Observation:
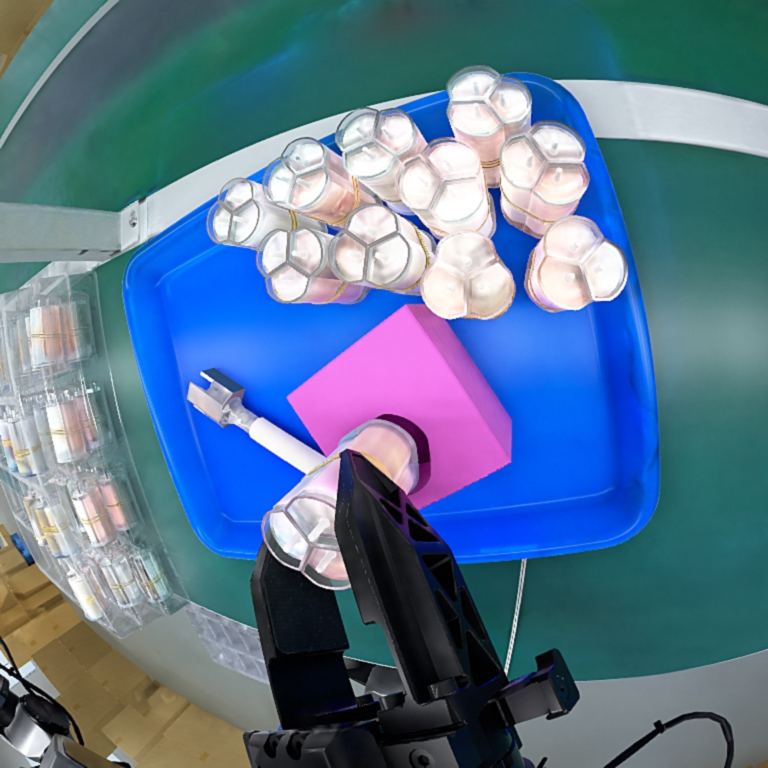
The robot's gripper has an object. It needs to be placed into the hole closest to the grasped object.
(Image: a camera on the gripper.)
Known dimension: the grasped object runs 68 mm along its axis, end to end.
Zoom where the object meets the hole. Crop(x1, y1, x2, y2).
crop(220, 320, 480, 580)
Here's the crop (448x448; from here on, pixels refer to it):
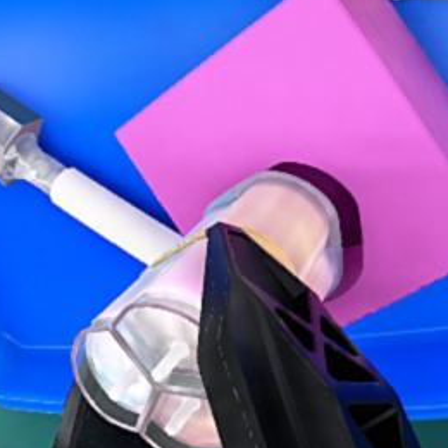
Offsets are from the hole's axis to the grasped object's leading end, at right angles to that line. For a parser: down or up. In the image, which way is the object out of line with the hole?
down
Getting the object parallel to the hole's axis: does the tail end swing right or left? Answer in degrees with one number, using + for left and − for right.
+1
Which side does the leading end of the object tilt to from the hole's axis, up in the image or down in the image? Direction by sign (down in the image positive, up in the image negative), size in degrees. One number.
-1
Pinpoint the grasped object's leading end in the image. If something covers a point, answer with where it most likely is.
[273, 242]
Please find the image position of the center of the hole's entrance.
[292, 236]
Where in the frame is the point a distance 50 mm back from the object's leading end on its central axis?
[191, 347]
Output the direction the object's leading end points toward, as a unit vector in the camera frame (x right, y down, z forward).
[0.30, -0.22, 0.93]
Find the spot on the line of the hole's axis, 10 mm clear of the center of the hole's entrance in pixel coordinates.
[279, 252]
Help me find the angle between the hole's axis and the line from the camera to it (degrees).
29°
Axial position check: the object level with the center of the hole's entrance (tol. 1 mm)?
yes
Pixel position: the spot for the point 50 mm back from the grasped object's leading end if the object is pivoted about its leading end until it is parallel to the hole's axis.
[185, 344]
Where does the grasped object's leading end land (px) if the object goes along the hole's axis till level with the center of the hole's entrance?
[274, 241]
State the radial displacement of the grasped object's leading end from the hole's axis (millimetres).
5.1 mm
